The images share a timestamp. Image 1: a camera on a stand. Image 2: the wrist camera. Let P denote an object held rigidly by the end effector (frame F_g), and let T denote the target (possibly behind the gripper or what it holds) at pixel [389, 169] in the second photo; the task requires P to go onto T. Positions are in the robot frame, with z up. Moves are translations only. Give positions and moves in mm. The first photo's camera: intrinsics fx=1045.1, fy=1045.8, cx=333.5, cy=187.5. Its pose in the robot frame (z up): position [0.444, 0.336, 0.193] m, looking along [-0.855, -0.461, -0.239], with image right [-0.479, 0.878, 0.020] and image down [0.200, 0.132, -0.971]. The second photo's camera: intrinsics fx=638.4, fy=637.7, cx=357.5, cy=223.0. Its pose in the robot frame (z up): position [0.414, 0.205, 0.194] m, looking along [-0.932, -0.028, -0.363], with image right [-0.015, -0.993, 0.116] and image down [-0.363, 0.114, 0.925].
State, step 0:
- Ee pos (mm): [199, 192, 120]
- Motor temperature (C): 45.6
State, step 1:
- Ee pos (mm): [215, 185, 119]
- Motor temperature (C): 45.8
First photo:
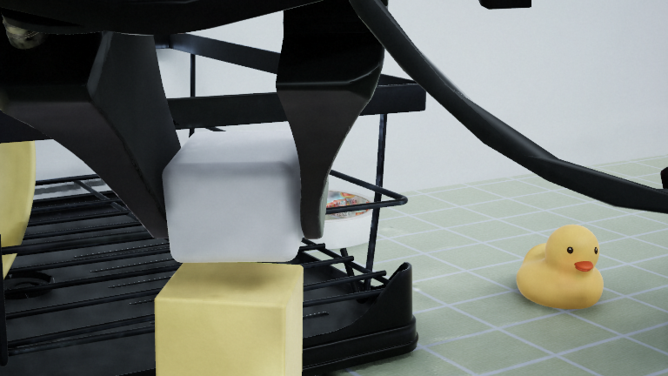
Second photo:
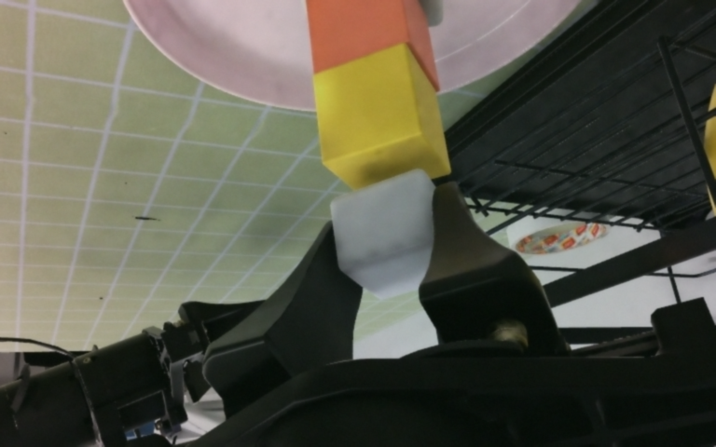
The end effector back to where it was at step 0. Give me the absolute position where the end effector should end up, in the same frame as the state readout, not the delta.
[199, 192, 120]
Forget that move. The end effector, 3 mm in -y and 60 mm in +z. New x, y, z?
[215, 182, 179]
